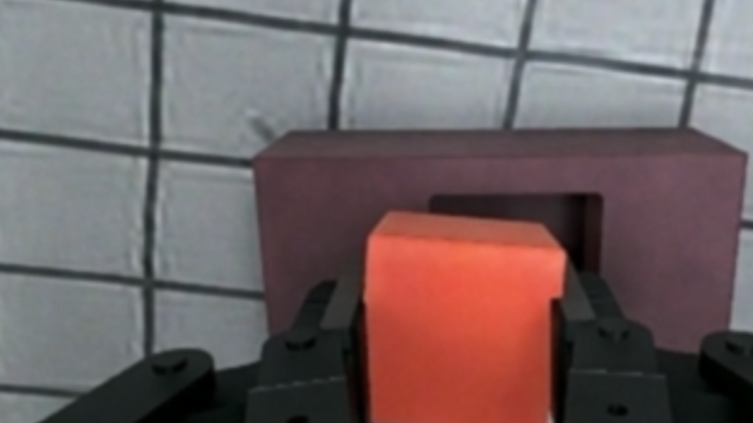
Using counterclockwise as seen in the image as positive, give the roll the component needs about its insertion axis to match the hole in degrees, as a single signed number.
5
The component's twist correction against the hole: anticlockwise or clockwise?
The twist correction is anticlockwise.
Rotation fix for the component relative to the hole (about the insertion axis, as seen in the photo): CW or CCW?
CCW
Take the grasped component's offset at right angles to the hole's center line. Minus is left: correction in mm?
13.2 mm
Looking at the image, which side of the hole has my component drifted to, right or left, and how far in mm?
Left, 13.2 mm
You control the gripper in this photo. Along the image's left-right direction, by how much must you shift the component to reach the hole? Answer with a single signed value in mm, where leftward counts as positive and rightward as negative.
-13.2 mm
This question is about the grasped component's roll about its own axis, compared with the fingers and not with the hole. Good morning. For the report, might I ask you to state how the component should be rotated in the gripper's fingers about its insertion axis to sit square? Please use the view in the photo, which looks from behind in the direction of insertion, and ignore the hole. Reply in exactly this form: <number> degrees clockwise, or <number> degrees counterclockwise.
7 degrees counterclockwise
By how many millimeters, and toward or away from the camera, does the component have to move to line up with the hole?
1.0 mm toward the camera.
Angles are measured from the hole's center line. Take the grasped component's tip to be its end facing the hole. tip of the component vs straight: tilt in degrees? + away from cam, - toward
+8°
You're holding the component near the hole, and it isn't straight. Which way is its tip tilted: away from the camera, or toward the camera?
away
